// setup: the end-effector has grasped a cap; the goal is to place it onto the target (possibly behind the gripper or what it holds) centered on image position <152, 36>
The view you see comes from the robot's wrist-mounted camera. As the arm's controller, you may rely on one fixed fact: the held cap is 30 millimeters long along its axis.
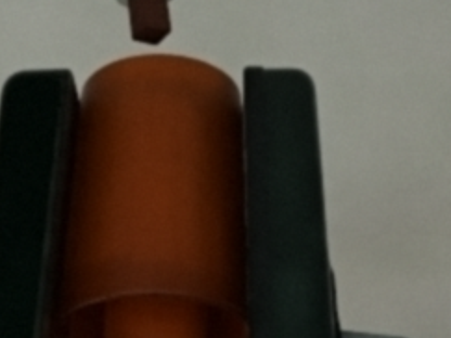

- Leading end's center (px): (161, 98)
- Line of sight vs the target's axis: 58 degrees
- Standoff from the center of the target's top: 7.0 mm
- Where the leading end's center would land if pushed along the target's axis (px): (153, 45)

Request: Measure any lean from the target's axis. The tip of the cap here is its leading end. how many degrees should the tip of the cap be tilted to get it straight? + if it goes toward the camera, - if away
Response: +4°

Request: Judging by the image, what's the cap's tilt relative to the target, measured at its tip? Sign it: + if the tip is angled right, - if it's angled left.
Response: 8°

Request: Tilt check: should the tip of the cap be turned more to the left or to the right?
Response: left

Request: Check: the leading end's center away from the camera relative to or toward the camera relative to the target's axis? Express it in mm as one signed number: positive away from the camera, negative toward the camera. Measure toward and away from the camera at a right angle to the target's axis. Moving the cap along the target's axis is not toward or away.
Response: 2.0
